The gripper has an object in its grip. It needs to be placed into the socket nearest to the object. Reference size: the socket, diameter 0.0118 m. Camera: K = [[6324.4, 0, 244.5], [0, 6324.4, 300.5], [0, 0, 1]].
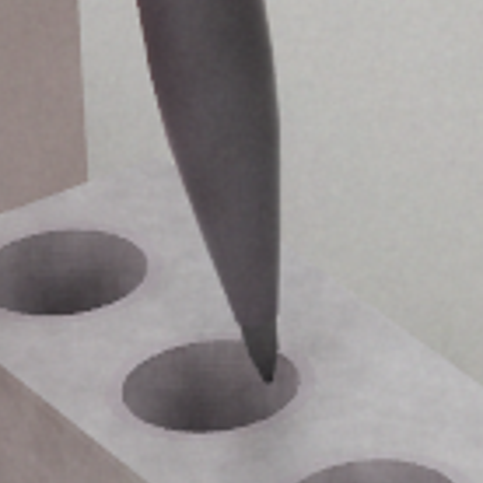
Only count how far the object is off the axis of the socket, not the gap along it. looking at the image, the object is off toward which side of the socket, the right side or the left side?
the right side

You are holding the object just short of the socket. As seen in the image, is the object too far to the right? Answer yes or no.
Yes

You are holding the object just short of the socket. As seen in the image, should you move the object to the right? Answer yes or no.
No

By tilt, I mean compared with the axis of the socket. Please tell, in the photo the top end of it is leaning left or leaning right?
left

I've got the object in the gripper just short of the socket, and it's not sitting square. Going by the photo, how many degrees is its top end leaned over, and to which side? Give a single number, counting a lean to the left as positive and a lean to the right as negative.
4°

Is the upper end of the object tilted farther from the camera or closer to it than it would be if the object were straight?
farther

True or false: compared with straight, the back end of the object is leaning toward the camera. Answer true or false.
false
